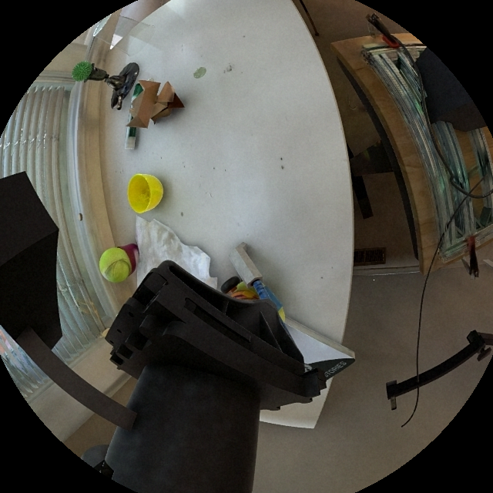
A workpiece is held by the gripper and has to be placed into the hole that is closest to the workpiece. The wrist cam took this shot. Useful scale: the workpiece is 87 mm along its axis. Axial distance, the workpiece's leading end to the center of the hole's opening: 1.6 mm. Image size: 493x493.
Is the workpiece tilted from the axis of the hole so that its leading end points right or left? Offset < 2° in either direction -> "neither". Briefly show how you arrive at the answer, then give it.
Leading end at [257, 283]
10 mm back along its center line: [261, 290]
If it were straight, that would be at [262, 290]
The difference has a component of 0.8 px left
At about 0.99 px/mm, that's 0.8 / 0.99 = 0.8 mm
Its back end leans asin(0.8 / 10) = 5° that way, so its leading end points right
So: right
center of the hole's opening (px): [255, 282]
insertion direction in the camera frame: [-0.47, -0.66, 0.58]
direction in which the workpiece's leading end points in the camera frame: [-0.37, -0.65, 0.66]
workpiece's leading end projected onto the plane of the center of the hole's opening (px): [256, 281]
